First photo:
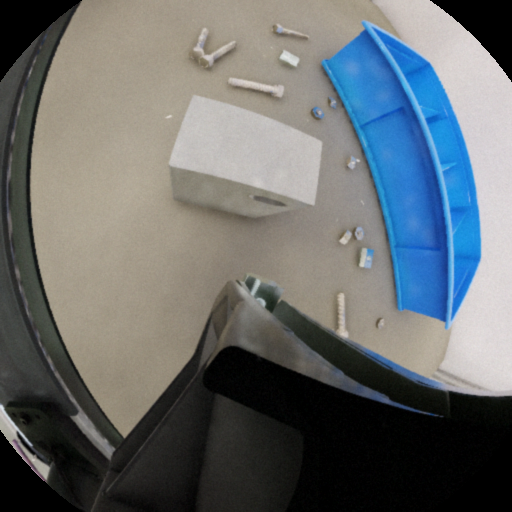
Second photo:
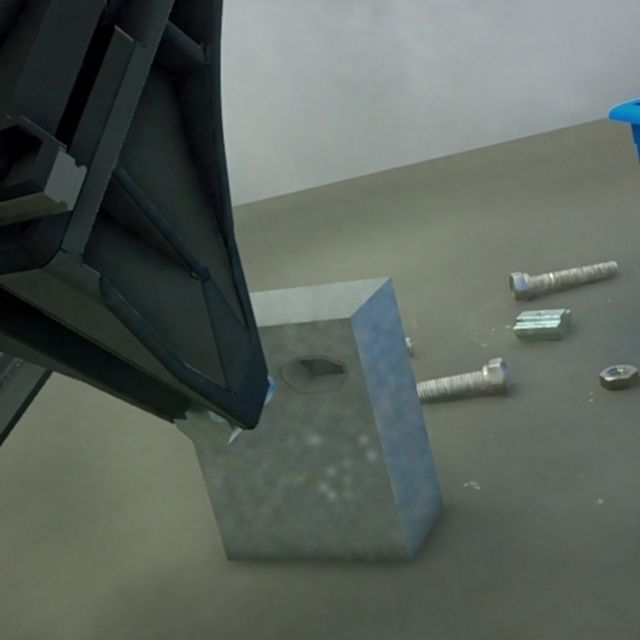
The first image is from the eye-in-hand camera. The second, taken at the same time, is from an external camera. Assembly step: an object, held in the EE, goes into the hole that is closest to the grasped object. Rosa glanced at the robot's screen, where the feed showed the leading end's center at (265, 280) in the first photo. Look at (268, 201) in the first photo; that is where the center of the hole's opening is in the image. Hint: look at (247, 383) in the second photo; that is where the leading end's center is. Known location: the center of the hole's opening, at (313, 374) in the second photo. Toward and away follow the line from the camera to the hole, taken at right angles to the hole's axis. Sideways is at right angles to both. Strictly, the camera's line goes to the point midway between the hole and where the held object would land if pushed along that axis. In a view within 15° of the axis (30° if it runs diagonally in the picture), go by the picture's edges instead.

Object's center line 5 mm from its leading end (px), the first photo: (259, 290)
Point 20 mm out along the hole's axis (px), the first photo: (260, 241)
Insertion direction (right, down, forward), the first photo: [0.19, -0.98, -0.02]
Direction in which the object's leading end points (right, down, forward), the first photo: [0.43, -0.90, -0.12]
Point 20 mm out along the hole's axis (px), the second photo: (285, 403)
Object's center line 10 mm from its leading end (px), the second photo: (225, 405)
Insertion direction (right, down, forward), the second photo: [0.38, -0.36, 0.85]
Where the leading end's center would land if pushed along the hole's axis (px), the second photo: (302, 331)
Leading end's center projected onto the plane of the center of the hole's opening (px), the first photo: (280, 196)
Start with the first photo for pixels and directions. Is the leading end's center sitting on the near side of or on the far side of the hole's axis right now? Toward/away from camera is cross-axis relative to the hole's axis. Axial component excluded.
Near side
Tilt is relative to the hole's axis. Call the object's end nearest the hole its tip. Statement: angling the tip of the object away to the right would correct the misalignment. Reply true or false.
false
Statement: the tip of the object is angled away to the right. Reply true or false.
true
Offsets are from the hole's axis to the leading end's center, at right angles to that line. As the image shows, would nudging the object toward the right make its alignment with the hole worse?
Yes
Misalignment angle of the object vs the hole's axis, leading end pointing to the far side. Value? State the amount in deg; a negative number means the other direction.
-5
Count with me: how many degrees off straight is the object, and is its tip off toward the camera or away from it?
5 degrees, toward the camera.
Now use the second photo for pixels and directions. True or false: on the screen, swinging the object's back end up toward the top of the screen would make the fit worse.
False
